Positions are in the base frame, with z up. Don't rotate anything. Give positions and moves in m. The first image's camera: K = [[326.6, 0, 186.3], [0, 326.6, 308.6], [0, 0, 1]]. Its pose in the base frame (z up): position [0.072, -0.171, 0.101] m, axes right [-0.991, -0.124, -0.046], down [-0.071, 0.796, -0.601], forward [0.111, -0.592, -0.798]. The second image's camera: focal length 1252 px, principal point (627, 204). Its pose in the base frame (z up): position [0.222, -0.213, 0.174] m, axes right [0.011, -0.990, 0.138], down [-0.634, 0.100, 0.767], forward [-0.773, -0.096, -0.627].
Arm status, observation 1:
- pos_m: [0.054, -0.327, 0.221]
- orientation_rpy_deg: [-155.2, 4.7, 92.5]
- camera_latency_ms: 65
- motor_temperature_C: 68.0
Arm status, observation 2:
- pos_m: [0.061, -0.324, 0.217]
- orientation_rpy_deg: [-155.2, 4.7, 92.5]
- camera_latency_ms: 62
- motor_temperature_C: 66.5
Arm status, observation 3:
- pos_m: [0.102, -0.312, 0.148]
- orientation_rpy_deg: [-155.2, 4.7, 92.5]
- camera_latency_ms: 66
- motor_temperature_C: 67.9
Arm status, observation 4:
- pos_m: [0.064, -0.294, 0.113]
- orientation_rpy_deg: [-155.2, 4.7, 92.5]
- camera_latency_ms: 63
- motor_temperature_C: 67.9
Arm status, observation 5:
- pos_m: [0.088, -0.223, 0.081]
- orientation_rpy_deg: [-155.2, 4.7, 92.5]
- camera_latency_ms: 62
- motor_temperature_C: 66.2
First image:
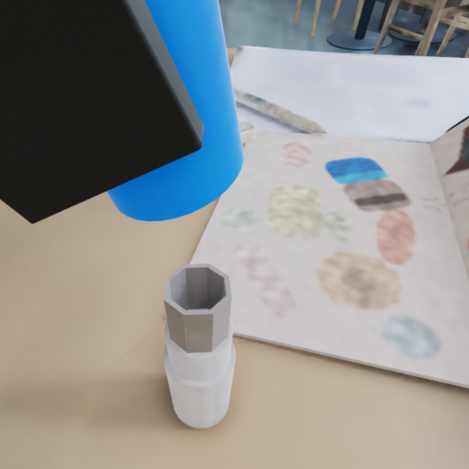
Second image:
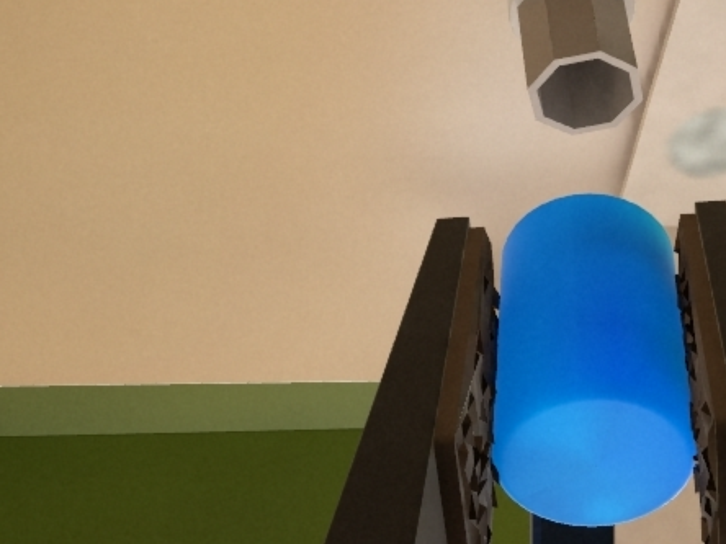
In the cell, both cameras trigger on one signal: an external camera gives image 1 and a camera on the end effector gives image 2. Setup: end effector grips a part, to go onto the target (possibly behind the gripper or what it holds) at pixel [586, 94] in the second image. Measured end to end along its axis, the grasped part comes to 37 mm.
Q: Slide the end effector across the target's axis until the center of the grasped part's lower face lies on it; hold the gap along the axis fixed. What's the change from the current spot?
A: [-0.003, -0.004, 0.000]

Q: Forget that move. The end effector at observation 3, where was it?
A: [0.102, -0.312, 0.148]

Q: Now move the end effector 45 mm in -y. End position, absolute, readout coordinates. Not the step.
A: [0.088, -0.268, 0.081]

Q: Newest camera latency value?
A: 62 ms
